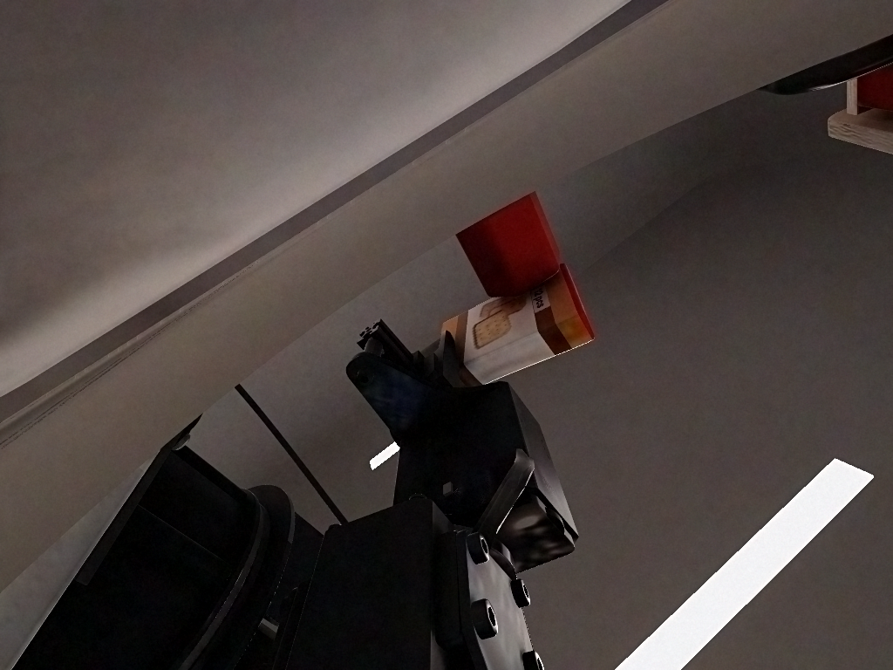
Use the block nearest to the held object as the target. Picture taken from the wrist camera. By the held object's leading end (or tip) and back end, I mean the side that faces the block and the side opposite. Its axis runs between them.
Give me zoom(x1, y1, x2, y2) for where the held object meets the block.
zoom(370, 170, 640, 440)
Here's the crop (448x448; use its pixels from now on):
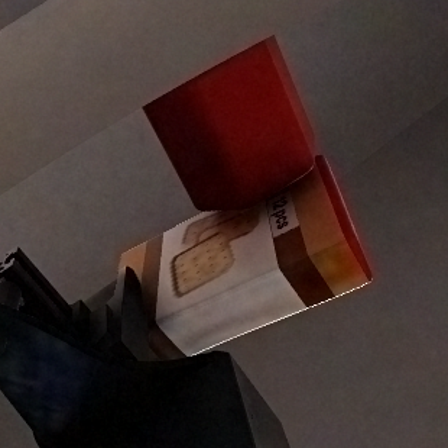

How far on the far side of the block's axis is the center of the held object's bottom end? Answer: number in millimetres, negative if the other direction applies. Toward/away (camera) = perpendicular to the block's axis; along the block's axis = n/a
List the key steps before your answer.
Leading end at (212,245), block at (256,174)
Gap along the axis ≈ 5.2 mm
Pushed straight on, it lands at (204,231)
Its miss has a component of 27.2 px closer to the camera
Scale that way ≈ 1.35 px/mm
Offset = 27.2 / 1.35 = 20.1 mm
Final answer: -20.1

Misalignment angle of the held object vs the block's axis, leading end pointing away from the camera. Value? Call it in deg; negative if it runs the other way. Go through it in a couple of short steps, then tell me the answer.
Leading end at (212,245)
10 mm back along its center line: (229,269)
If it were straight, that would be at (226,271)
The difference has a component of 0.3 px farther from the camera
At about 1.65 px/mm, that's 0.3 / 1.65 = 0.2 mm
Its back end leans asin(0.2 / 10) = 1° that way, so its leading end points closer to the camera
Final answer: -1

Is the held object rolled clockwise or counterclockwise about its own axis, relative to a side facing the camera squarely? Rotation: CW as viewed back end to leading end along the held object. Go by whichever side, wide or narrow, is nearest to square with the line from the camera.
Counterclockwise

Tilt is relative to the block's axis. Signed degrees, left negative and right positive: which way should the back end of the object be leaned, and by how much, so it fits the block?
-5°

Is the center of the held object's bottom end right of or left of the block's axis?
Left

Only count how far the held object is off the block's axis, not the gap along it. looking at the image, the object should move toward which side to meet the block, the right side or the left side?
the right side

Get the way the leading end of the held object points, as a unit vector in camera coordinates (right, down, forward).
[-0.56, -0.71, -0.42]
